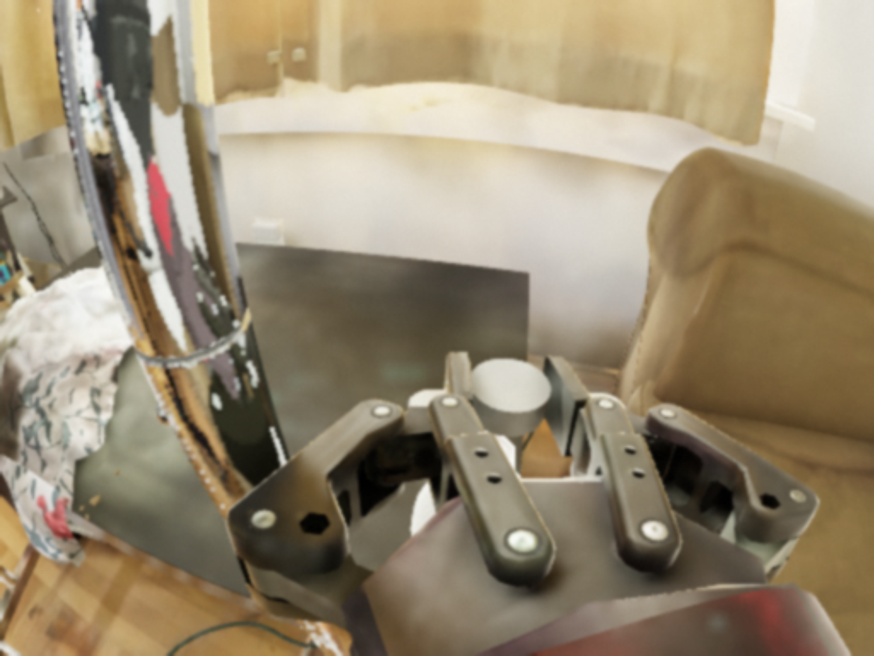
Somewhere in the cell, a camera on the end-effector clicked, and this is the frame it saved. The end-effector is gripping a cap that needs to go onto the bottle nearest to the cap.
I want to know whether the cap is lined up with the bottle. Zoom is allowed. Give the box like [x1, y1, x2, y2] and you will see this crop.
[410, 310, 590, 490]
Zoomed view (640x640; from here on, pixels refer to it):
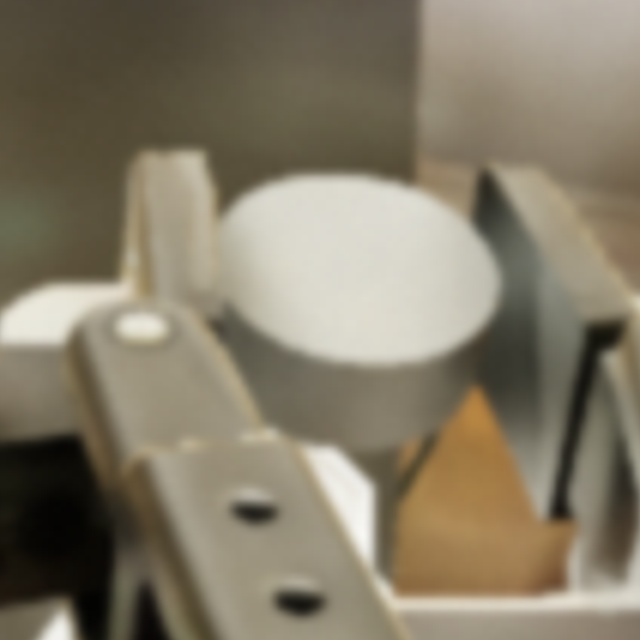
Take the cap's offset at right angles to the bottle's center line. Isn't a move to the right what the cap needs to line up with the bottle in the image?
No
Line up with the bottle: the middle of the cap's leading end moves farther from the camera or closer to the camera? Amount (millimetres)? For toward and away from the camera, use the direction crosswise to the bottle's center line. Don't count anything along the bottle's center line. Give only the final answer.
6.4 mm closer
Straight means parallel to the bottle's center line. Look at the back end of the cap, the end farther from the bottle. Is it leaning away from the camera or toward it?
Away
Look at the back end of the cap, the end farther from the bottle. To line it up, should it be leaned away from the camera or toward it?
Toward it
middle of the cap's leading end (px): (339, 349)
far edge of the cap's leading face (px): (354, 262)
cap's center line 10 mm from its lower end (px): (353, 277)
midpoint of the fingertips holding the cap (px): (335, 241)
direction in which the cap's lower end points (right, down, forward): [-0.04, 0.84, 0.55]
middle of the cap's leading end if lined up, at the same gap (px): (292, 386)
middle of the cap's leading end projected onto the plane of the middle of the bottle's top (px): (314, 470)
